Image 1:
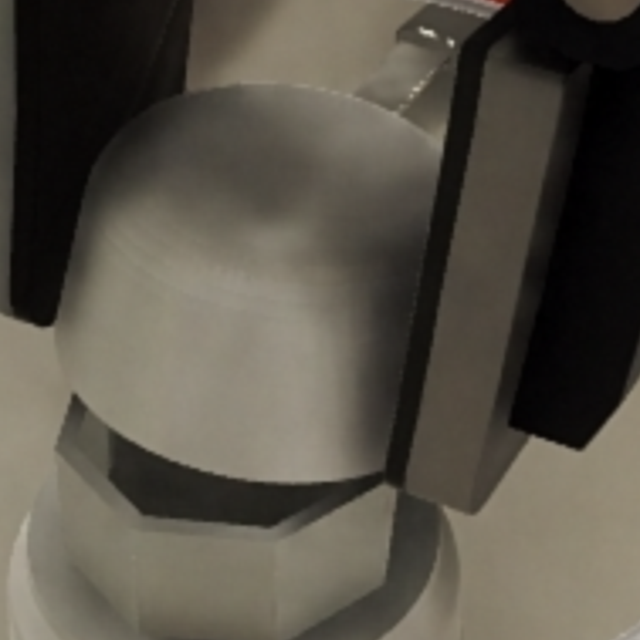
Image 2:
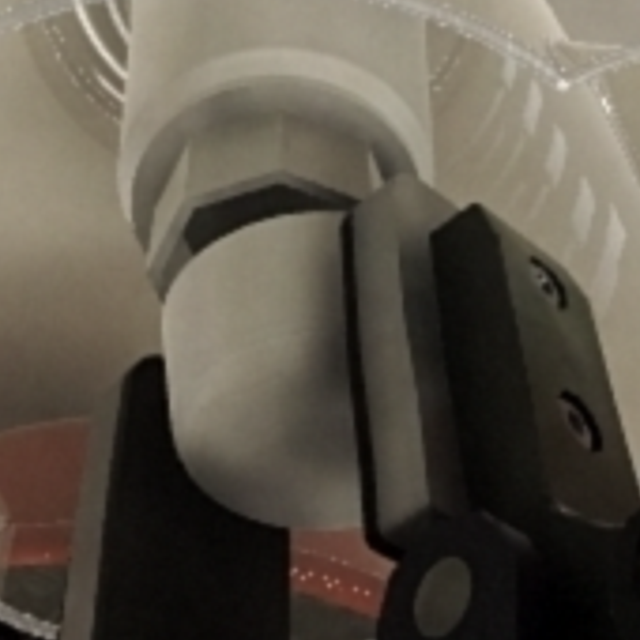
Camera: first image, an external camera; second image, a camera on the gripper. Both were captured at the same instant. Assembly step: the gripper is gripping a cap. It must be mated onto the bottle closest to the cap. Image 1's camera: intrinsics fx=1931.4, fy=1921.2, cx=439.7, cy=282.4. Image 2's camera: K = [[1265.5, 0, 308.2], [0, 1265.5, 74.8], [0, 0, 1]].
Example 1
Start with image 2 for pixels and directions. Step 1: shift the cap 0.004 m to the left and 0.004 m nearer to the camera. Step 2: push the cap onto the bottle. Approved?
Not yet. Swing the cap's rear end 7.7° nearer to the camera, pivoting on its leading end. Then make that move, and guide it straight on.
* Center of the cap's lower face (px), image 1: [269, 340]
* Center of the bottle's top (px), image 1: [232, 416]
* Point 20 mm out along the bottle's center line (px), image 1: [226, 204]
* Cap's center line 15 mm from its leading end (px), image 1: [293, 177]
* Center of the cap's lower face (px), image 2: [319, 325]
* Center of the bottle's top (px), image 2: [275, 276]
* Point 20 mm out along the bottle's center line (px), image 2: [274, 420]
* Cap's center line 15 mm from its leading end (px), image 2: [327, 449]
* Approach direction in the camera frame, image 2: [-0.02, -0.50, 0.86]
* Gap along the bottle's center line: 0.003 m
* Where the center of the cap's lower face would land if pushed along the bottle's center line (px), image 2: [319, 307]
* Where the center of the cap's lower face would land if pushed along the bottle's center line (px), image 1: [269, 367]
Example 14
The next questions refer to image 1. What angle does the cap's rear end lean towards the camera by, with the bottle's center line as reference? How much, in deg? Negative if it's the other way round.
-3.3
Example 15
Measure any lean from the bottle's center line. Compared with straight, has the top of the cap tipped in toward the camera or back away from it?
It has tipped 3.3 degrees back away from the camera.
